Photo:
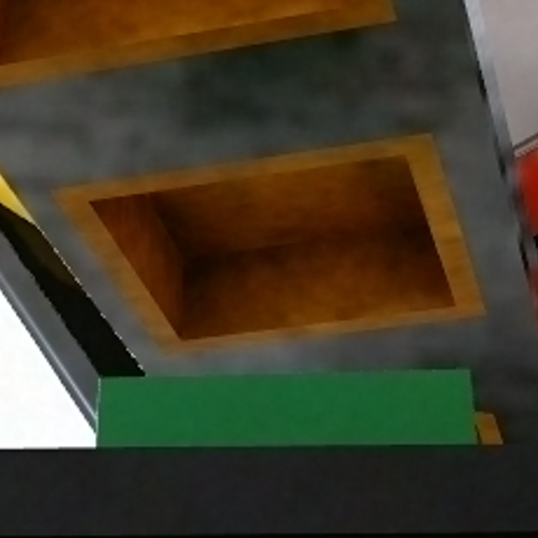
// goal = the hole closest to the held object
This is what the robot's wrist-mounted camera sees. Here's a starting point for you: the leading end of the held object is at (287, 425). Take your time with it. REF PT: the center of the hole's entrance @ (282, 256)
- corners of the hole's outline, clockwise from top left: (88, 201), (405, 154), (456, 306), (181, 341)
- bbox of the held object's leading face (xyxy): [98, 368, 470, 471]
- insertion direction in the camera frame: [0.00, -0.74, 0.67]
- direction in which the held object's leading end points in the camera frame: [-0.01, -0.82, 0.57]
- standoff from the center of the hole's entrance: 27 mm
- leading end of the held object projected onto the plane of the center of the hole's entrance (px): (283, 219)
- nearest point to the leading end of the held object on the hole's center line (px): (286, 457)
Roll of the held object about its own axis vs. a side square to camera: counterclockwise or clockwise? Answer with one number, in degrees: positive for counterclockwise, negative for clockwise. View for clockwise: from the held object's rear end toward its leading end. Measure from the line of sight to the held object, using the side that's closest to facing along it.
1
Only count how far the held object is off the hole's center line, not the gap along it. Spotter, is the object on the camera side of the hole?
Yes
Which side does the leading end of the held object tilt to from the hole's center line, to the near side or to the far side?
near side
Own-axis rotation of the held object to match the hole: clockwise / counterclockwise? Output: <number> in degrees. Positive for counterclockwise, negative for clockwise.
12
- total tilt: 7°
